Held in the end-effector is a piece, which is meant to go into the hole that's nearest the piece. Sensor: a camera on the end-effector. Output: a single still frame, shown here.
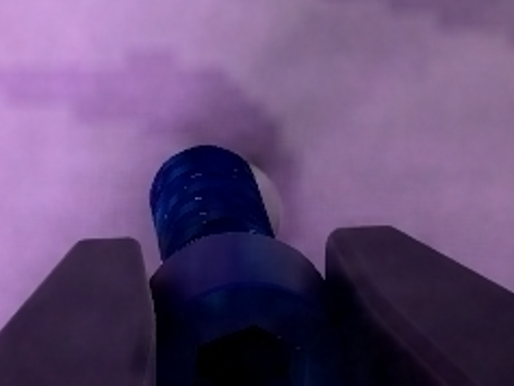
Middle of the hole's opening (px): [221, 214]
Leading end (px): [202, 192]
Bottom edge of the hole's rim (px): [221, 272]
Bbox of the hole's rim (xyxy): [163, 156, 278, 271]
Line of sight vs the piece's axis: 24°
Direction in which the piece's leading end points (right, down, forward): [0.00, -0.37, 0.93]
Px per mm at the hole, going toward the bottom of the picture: 12.8
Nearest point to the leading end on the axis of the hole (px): [224, 215]
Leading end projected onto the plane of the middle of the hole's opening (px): [199, 191]

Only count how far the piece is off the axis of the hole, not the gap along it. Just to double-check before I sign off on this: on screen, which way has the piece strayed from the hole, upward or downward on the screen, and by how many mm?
Upward, 1.8 mm

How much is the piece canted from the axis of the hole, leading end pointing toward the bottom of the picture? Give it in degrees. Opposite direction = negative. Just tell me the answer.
-22

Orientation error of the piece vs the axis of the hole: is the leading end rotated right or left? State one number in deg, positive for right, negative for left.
-2
